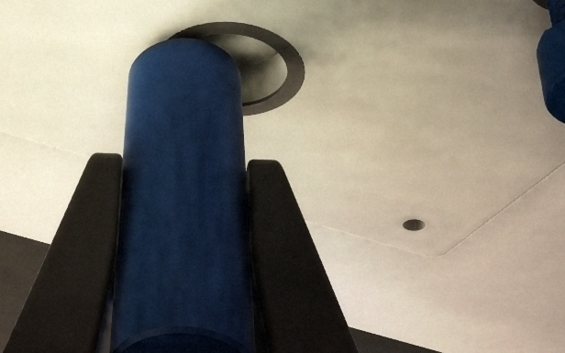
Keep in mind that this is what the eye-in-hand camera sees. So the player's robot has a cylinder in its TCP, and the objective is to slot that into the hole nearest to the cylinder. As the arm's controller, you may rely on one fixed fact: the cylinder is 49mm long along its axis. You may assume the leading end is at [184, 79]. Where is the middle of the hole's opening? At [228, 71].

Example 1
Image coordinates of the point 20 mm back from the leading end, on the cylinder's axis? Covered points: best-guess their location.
[183, 180]
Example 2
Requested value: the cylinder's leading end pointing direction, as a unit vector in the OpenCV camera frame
[0.05, -0.65, 0.76]
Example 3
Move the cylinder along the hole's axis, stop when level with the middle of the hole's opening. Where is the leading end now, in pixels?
[185, 65]
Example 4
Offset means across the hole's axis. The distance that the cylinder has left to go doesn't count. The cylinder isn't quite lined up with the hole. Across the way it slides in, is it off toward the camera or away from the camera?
toward
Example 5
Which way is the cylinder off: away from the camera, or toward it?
toward
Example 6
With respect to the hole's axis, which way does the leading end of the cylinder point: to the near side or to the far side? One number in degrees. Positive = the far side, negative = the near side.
10
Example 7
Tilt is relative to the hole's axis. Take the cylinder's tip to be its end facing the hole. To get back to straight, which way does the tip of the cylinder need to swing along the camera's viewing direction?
Toward the camera
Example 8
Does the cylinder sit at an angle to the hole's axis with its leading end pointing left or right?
left
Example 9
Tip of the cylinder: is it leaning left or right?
Left.
